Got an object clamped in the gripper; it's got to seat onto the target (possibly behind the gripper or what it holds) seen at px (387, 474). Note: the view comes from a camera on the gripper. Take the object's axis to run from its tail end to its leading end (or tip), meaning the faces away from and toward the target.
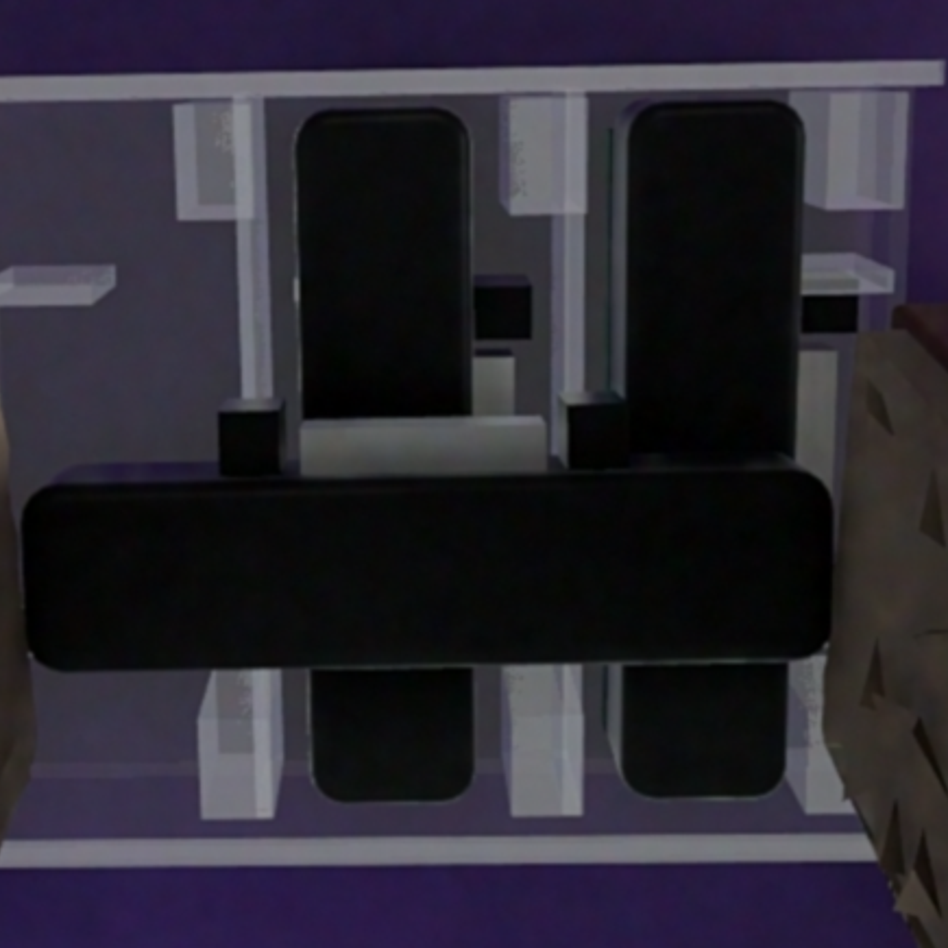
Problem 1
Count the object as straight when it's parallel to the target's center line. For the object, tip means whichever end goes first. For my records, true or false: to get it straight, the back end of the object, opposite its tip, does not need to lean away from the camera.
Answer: False

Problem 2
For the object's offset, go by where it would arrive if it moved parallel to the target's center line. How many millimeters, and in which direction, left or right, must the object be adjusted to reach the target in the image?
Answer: 1.9 mm, left

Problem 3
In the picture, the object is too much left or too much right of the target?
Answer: Too much right

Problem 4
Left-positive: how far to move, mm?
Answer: 1.9 mm

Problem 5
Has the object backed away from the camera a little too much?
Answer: Yes

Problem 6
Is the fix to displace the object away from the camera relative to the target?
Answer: No
